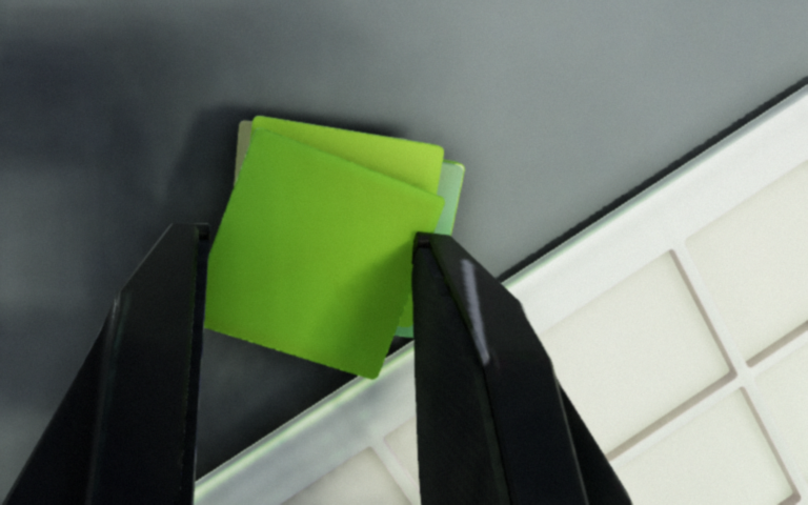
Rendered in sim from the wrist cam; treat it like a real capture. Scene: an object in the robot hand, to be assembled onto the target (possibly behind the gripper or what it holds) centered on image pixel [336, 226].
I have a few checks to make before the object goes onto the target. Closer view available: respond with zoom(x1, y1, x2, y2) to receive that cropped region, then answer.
zoom(100, 40, 540, 480)
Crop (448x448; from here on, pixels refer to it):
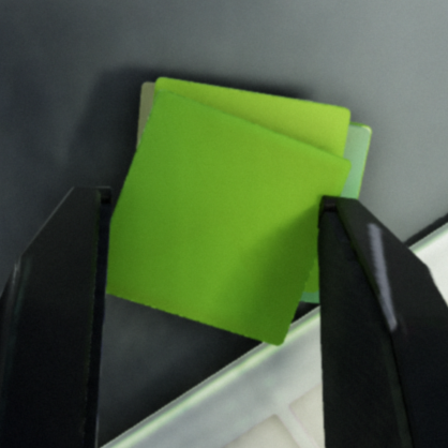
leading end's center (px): (220, 219)
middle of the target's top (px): (241, 190)
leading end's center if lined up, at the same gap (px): (244, 196)
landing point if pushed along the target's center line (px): (218, 212)
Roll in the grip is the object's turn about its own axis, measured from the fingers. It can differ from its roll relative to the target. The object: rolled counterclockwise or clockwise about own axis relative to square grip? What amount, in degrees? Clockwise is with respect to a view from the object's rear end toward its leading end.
clockwise, 15°
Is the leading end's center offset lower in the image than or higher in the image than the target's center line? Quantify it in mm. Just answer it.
lower, 3.0 mm
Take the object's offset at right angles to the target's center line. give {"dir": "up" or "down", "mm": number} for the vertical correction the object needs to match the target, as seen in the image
{"dir": "up", "mm": 3.0}
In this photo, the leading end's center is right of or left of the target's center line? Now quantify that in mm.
left, 3.2 mm
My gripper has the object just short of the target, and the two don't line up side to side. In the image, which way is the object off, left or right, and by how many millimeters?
Left, 3.2 mm
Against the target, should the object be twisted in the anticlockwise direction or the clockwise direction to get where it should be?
anticlockwise
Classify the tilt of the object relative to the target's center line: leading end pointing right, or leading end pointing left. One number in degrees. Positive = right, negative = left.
-2
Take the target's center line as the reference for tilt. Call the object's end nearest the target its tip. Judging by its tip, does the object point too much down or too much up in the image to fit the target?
down
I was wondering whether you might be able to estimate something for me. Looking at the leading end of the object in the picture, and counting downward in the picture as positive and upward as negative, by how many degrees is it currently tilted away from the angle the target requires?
+3°
